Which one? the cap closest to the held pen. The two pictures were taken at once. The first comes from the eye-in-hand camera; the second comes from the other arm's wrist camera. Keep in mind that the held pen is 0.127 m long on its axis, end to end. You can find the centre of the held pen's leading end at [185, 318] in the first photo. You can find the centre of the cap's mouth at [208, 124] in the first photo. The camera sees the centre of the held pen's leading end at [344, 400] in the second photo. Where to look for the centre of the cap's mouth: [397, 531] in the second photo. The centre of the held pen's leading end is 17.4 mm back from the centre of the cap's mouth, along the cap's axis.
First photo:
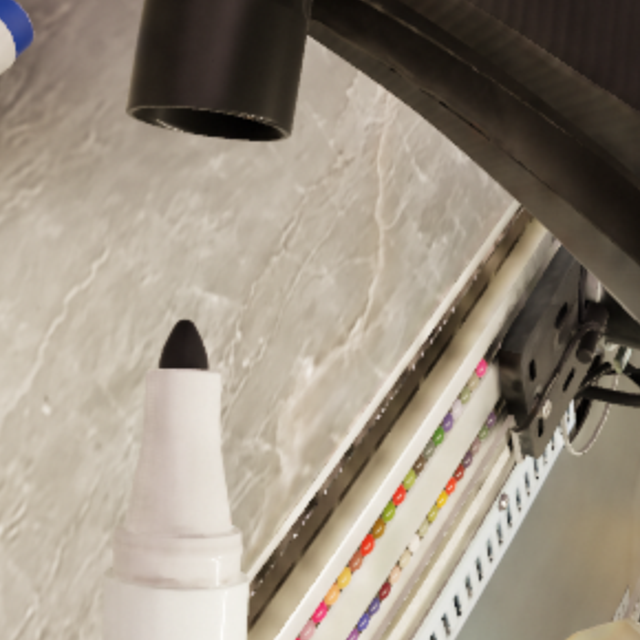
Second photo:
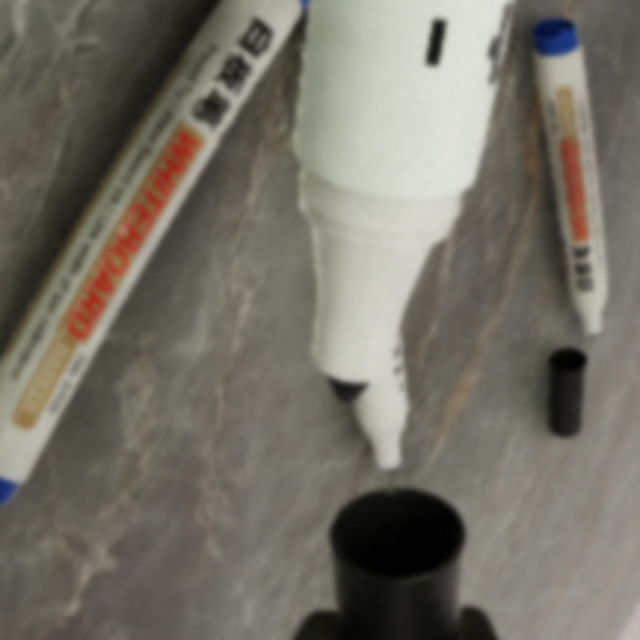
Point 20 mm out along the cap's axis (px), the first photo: [173, 349]
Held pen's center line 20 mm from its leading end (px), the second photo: [377, 202]
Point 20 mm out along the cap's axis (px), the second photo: [395, 370]
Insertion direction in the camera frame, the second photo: [0.03, 0.91, 0.41]
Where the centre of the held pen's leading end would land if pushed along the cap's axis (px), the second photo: [353, 537]
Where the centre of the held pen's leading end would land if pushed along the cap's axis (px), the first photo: [214, 133]
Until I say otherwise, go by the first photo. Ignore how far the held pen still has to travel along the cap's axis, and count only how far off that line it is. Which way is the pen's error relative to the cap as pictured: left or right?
Right
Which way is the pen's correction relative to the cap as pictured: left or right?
Left
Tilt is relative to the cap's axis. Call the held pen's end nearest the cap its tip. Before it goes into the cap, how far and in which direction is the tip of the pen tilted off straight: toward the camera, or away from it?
10° away from the camera
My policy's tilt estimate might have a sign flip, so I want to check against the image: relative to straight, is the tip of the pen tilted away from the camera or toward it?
The tip is tilted away from the camera.
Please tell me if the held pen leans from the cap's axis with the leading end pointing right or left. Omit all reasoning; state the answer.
Left
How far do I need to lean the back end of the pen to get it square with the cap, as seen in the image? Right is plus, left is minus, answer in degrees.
-6°
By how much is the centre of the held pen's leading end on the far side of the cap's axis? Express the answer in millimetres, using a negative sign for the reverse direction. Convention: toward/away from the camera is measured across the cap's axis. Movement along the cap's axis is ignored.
5
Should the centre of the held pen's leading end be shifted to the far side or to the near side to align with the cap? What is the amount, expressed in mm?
5 mm to the near side
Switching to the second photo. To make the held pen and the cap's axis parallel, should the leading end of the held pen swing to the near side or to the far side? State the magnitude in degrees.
7 degrees to the near side
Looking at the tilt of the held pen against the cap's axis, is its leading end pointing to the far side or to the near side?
Far side
